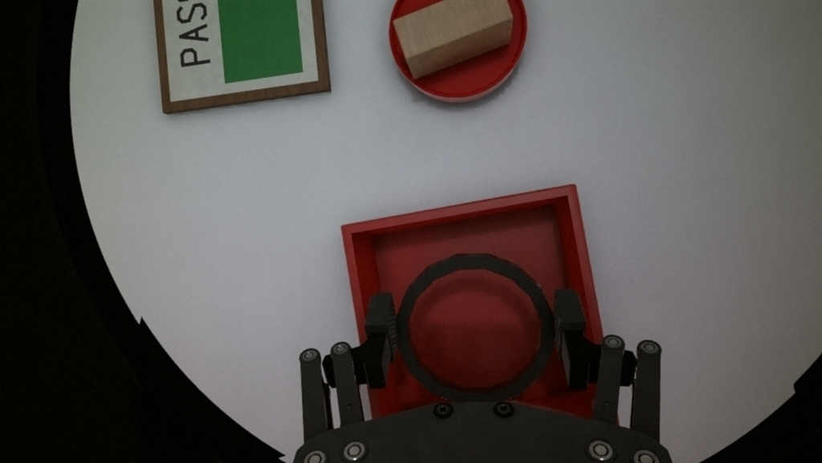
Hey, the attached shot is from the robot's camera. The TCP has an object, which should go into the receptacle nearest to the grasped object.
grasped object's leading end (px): (474,327)
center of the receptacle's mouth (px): (475,323)
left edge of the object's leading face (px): (396,326)
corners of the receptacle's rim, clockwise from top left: (349,232), (568,194), (609,421), (385,448)
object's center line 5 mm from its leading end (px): (473,332)
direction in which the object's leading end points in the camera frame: [0.12, -0.19, 0.97]
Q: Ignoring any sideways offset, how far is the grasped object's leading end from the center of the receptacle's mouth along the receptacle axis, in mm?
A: Can't tell exactly when looking along the axis: probably 0 to 11 mm. A side view would settle it.
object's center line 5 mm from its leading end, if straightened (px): (473,329)
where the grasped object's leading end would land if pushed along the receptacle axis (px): (474,324)
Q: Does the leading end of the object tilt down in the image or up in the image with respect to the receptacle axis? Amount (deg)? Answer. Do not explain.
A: 12.2° up
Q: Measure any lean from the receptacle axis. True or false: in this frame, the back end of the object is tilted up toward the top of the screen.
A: False
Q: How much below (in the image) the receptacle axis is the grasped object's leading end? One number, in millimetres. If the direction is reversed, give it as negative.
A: 0.3
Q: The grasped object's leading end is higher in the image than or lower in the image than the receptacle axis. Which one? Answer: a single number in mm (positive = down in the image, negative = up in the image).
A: 0.3
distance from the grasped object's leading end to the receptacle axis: 0.4 mm
